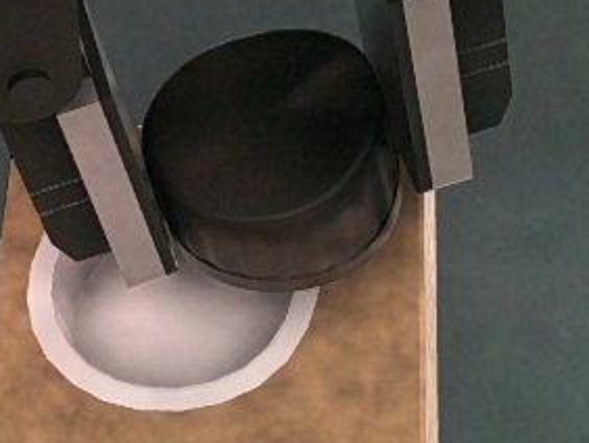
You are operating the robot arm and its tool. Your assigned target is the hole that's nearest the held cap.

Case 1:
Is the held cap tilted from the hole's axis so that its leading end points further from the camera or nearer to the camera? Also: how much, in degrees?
1° further
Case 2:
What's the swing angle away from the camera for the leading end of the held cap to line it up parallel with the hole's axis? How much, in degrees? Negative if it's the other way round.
-1
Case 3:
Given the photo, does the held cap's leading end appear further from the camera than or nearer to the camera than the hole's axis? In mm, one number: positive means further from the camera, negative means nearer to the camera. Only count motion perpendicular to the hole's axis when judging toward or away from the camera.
3.8
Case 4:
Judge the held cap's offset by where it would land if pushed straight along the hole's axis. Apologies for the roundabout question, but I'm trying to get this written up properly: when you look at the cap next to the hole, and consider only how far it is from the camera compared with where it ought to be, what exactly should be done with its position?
Move it closer to the camera
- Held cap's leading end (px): [284, 190]
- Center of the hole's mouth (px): [174, 276]
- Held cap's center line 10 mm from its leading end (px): [271, 147]
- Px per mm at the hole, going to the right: 7.7
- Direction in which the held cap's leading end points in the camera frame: [0.27, 0.55, 0.79]
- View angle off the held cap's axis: 34°
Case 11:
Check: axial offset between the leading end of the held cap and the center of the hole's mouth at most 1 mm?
No
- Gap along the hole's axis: 5.0 mm
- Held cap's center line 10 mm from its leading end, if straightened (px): [271, 145]
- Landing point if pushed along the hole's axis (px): [291, 211]
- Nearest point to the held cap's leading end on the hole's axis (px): [166, 256]
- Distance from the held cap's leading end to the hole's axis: 17.5 mm
